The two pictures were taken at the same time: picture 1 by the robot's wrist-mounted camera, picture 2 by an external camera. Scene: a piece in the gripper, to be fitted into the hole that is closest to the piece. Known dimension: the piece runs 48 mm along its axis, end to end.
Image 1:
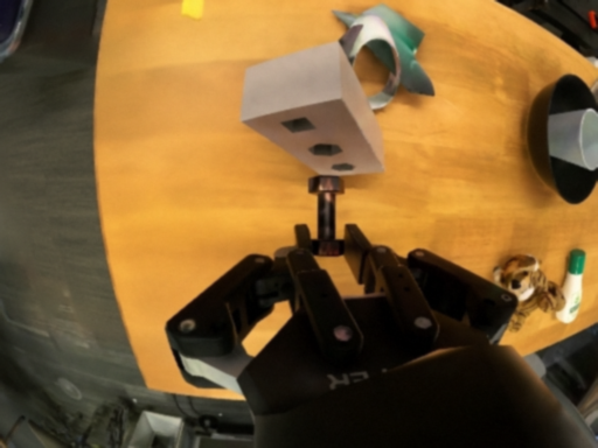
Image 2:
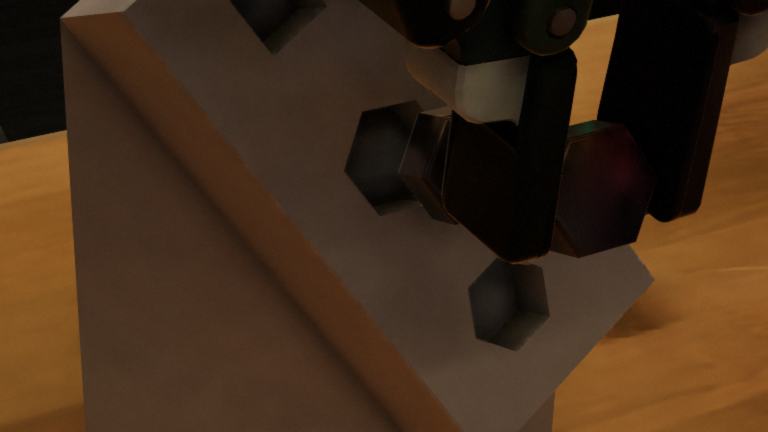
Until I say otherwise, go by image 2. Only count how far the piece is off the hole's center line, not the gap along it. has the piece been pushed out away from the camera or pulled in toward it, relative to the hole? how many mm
pushed out away from the camera, 0.6 mm
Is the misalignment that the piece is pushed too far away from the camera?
Yes
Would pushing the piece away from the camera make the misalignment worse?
Yes
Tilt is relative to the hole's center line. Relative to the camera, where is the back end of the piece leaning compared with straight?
Away from the camera
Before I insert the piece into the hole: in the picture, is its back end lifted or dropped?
Dropped
